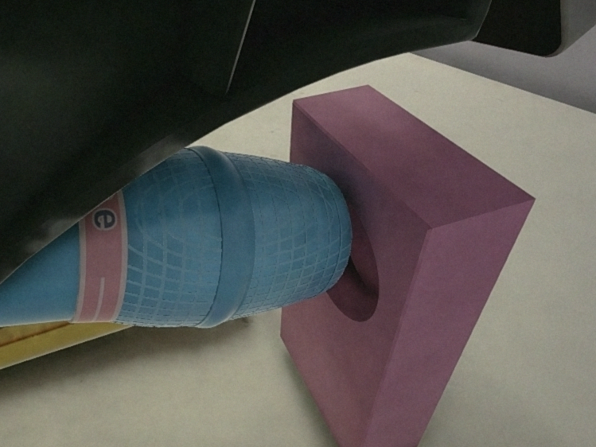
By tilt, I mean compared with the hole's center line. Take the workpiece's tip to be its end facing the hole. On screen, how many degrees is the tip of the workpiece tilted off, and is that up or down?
9°, down
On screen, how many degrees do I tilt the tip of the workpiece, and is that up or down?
9°, up
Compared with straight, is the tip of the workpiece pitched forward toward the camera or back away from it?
The tip is pitched back away from the camera.
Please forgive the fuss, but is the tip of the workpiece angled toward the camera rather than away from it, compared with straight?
No
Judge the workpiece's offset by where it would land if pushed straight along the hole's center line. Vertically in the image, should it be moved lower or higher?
Lower
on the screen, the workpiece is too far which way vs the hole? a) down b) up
b
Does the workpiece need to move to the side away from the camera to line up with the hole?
Yes
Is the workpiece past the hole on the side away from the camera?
No
